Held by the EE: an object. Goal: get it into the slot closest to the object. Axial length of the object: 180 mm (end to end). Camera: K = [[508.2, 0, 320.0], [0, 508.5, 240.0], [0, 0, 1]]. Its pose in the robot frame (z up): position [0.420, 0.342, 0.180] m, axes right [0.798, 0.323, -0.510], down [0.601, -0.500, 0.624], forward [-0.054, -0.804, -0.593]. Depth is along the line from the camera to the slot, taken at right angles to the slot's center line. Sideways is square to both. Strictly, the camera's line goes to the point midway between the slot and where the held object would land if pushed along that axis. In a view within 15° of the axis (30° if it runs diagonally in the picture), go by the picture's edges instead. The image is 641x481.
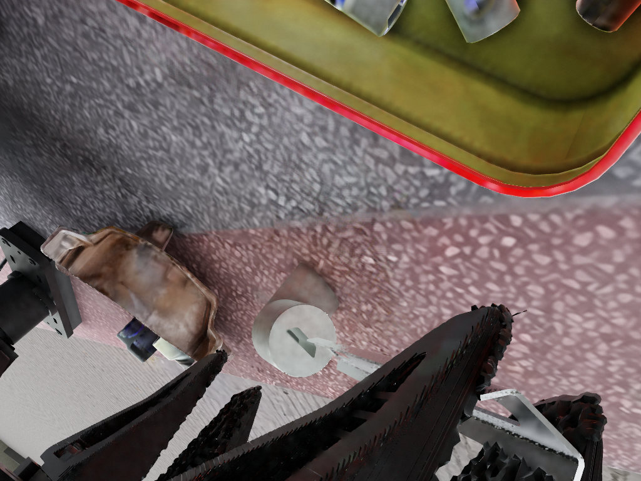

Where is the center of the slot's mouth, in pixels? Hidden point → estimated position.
(303, 340)
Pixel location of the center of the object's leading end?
(325, 351)
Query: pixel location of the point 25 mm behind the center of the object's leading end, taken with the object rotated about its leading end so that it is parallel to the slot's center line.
(346, 360)
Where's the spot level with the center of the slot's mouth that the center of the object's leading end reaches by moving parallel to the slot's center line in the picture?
(307, 343)
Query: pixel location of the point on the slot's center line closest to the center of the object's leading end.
(321, 348)
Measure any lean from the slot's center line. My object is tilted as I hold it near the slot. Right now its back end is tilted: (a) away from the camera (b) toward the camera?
b
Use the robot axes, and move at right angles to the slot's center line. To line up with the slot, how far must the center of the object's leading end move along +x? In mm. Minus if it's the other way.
-2.5
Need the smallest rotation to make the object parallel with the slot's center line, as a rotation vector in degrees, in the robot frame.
[-3, 5, -12]
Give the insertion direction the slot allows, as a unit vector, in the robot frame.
[-0.32, -0.88, -0.34]
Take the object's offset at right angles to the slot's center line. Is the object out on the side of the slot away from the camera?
Yes
